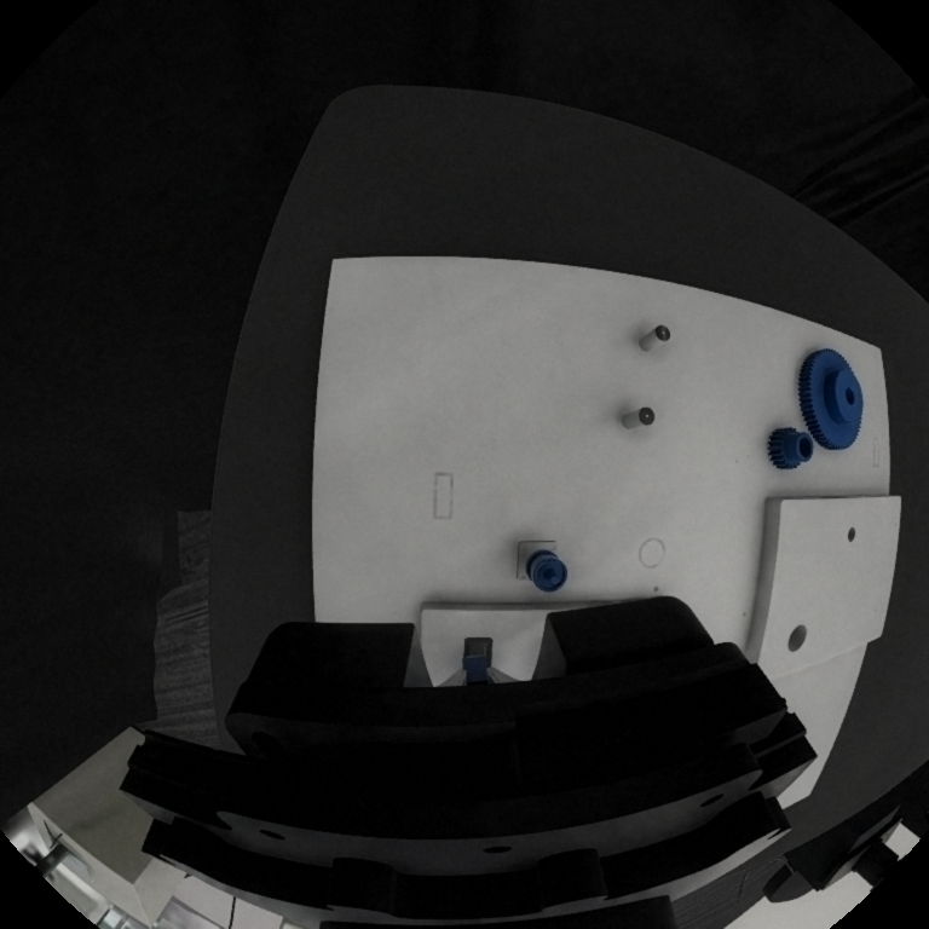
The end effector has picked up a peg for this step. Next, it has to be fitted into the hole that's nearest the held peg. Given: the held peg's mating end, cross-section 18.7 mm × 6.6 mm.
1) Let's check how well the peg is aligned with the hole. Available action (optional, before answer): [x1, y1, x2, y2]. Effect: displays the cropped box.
[410, 610, 540, 740]
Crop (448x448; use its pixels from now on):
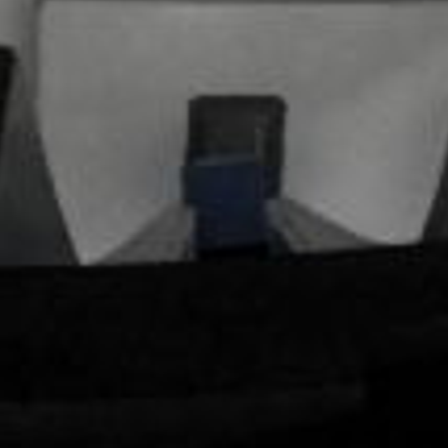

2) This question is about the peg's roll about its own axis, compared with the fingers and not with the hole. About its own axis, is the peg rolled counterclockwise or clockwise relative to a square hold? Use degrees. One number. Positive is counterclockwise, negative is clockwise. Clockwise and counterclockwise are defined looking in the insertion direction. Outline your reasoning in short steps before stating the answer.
Across its leading end, its midline runs from (203,227) to (255,220)
Square in the fingers, that would run from (202,225) to (255,222)
So it's rolled about 3° counterclockwise
=> 3

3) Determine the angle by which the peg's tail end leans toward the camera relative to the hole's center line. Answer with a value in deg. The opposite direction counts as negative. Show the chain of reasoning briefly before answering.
If it were straight, the peg would be seen about 29° from end-on
It's seen about 15° from end-on
Its tail end leans 29 - 15 = 14° toward the camera, so its leading end points away from the camera
=> 14

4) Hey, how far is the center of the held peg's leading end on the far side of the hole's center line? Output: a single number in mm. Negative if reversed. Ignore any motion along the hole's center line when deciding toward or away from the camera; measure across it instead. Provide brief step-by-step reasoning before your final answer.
Leading end at (229,224), hole at (233,179)
Gap along the axis ≈ 4.0 mm
Pushed straight in, it lands at (227,209)
Its miss has a component of 29.2 px away from the camera
Scale that way ≈ 6.62 px/mm
Offset = 29.2 / 6.62 = 4.4 mm
=> 4.4

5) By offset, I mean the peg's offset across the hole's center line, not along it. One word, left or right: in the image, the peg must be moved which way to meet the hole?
right

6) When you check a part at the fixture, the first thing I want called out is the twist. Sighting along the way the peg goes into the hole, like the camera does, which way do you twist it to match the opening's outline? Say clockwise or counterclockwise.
clockwise
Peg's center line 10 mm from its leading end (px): (231,245)
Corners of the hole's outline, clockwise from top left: (206,112), (266,112), (259,243), (201,243)
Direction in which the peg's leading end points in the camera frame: [0.00, 0.25, 0.97]
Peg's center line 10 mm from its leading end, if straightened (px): (233,261)
